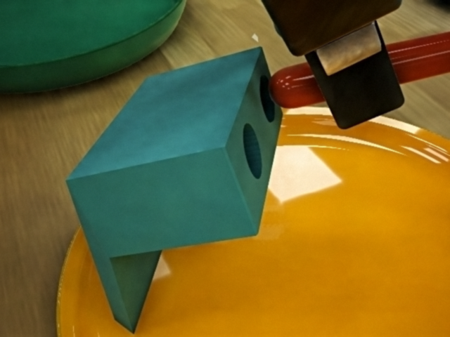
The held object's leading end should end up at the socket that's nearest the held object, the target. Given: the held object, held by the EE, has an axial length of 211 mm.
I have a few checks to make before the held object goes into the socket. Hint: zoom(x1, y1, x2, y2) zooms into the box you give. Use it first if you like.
zoom(220, 10, 440, 230)
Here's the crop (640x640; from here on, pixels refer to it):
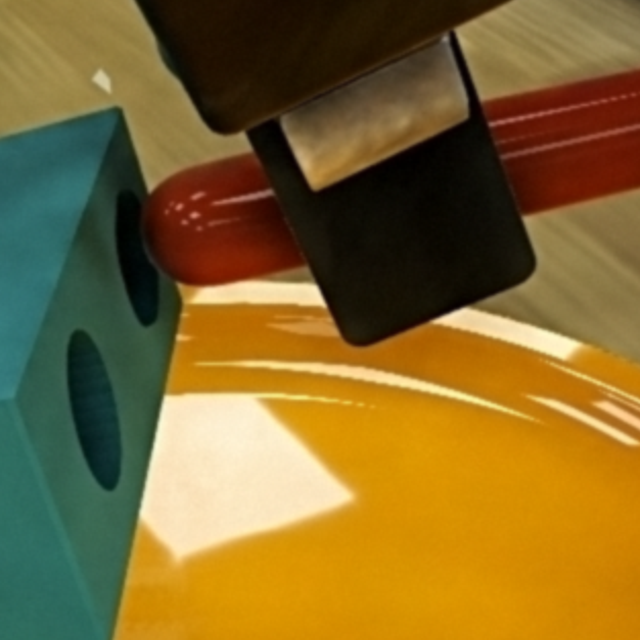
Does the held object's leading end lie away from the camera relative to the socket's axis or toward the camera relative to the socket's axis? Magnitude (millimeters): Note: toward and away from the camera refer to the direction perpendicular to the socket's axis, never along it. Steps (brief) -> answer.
Leading end at [142, 239], socket at [137, 257]
Gap along the axis ≈ 0.4 mm
Pushed straight in, it lands at [139, 240]
Its miss has a component of 4.7 px away from the camera
Scale that way ≈ 1.97 px/mm
Offset = 4.7 / 1.97 = 2.4 mm
Final answer: 2.4 mm away
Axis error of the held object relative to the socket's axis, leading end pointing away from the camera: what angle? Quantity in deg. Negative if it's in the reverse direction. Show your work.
If it were straight, the held object would be seen about 77° from end-on
It's seen about 91° from end-on
Its tail end leans 91 - 77 = 14° away from the camera, so its leading end points toward the camera
Final answer: -14
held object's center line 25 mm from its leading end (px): [361, 189]
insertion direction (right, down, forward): [-0.93, 0.18, 0.32]
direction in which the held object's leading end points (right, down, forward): [-0.97, 0.21, 0.10]
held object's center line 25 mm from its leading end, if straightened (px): [363, 186]
